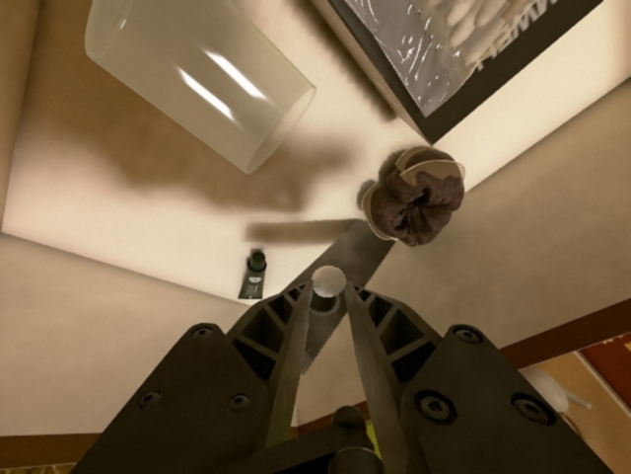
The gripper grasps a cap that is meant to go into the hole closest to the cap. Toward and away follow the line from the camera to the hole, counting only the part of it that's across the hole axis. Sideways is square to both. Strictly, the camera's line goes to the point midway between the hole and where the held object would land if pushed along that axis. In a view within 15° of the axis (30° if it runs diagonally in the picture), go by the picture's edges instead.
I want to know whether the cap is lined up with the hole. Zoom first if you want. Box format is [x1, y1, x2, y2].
[280, 240, 380, 340]
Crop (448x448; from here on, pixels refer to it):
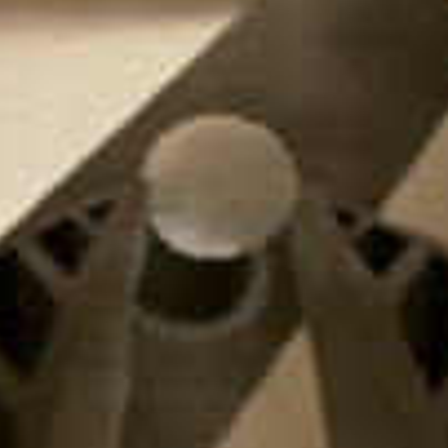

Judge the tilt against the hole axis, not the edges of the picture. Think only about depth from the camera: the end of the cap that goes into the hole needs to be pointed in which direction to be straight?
Toward the camera
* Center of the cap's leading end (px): [208, 186]
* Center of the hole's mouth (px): [179, 253]
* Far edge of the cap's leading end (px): [246, 130]
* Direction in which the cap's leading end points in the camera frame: [-0.18, 0.20, 0.96]
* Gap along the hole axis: 13 mm
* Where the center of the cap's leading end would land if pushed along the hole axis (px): [176, 250]
